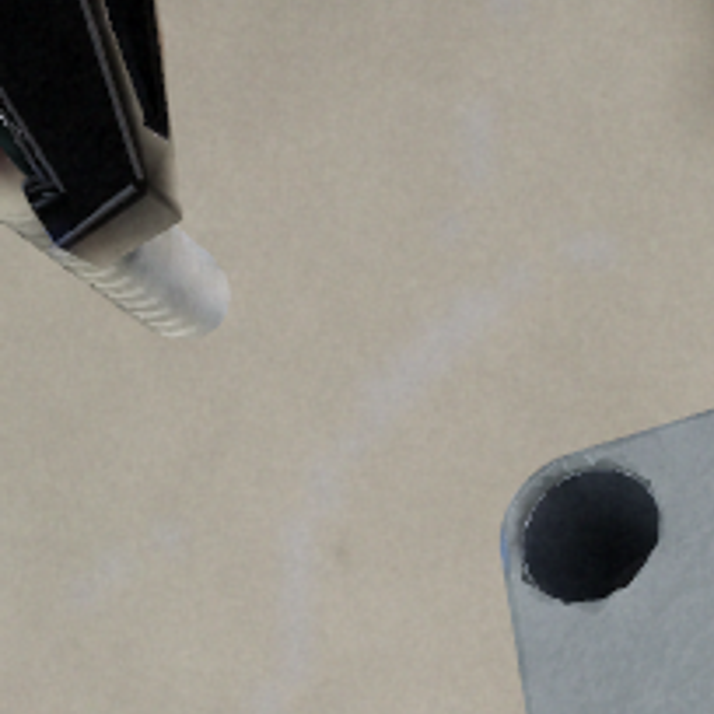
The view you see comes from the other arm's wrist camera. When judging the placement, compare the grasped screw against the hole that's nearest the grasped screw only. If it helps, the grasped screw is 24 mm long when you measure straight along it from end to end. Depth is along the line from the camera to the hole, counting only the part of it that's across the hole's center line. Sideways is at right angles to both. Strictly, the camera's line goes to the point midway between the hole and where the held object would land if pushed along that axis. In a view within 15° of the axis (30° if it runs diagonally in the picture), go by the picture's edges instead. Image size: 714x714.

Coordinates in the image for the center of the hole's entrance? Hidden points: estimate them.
(586, 530)
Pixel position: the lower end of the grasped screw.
(192, 301)
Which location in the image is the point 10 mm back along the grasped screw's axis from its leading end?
(40, 183)
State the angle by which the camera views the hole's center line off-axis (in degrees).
40
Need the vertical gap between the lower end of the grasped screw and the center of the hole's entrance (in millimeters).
23
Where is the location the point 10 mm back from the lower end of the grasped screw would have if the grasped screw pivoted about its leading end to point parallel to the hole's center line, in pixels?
(9, 147)
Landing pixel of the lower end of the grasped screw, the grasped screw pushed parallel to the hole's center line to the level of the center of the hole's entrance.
(488, 552)
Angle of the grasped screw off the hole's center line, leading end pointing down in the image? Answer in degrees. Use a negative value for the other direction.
-1
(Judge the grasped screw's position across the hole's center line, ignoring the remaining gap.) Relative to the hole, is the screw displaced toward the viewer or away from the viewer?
Away from the viewer
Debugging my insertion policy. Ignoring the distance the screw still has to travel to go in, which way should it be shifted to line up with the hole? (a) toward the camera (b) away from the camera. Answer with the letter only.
a
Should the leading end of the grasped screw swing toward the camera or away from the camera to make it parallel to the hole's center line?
Toward
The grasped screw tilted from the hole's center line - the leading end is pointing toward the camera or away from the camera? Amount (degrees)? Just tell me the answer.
12 deg away
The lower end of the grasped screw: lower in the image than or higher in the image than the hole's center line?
Lower
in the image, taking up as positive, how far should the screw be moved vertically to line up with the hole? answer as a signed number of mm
+4 mm
